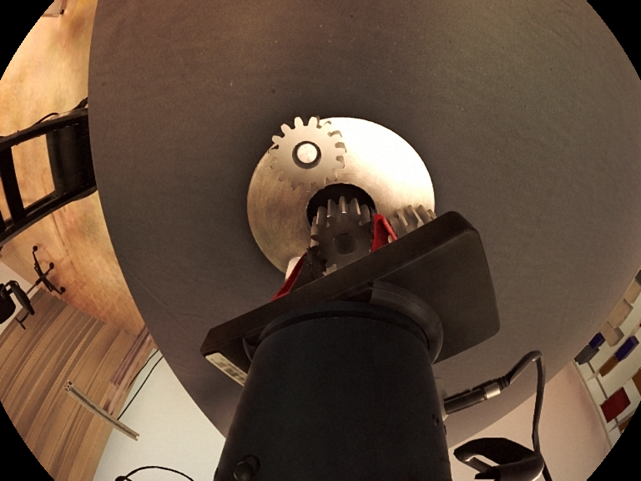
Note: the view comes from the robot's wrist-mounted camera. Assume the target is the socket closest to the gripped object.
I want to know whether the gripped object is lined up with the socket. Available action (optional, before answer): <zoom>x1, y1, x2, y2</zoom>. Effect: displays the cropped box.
<zoom>260, 140, 410, 290</zoom>
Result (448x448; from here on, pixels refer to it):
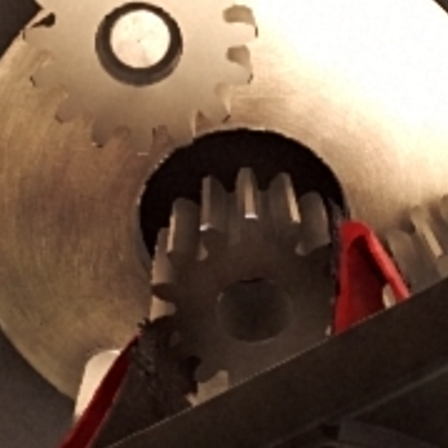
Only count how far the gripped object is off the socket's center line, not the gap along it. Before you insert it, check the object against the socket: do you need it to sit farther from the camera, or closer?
Closer
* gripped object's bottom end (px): (249, 253)
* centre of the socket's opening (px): (242, 231)
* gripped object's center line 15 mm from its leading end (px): (251, 286)
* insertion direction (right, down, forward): [0.06, -0.51, 0.86]
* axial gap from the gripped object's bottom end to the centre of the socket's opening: 6.6 mm
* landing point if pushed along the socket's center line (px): (248, 240)
